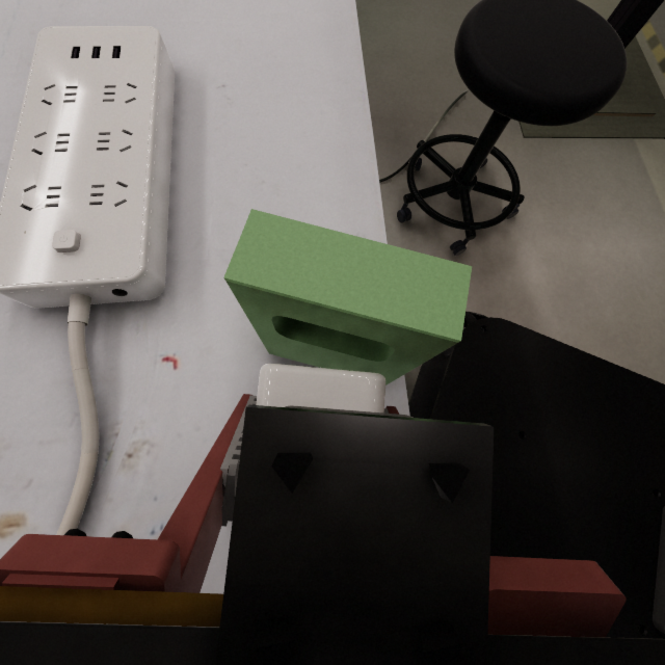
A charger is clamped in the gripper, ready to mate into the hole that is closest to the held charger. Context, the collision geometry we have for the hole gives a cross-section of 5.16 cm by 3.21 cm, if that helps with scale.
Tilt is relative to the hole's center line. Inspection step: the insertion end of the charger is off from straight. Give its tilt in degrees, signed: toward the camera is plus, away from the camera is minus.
11°
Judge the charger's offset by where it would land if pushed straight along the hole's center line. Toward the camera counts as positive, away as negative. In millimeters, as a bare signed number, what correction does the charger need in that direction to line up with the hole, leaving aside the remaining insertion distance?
-6.3
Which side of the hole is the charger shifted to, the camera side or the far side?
The camera side, 6.3 mm.
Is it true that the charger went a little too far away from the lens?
No
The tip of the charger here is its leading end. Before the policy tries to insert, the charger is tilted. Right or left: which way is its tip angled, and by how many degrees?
Left, 10 degrees
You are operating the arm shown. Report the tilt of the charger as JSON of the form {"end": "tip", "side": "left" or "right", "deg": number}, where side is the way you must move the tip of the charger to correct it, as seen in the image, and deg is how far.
{"end": "tip", "side": "right", "deg": 10}
